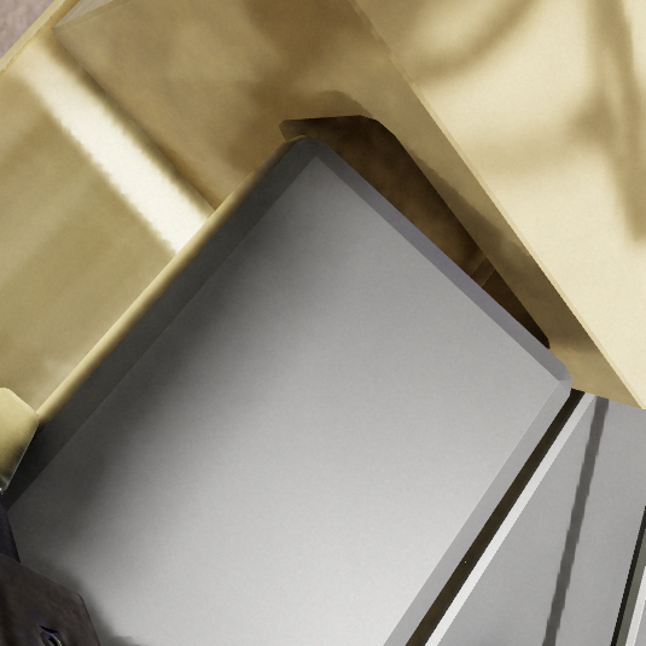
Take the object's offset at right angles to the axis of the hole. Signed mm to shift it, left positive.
2 mm

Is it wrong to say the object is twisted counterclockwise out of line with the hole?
No

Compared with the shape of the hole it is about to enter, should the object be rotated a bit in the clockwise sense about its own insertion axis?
Yes

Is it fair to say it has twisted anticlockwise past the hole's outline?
Yes

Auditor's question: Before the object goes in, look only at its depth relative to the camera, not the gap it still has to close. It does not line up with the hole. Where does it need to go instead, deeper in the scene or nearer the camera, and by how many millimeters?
Deeper in the scene, 12 mm

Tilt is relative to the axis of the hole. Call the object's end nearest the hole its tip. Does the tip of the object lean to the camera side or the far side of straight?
It leans to the far side, by 4°.

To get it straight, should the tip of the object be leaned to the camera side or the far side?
Lean it 4° to the camera side.

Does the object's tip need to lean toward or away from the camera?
It needs to lean toward the camera.
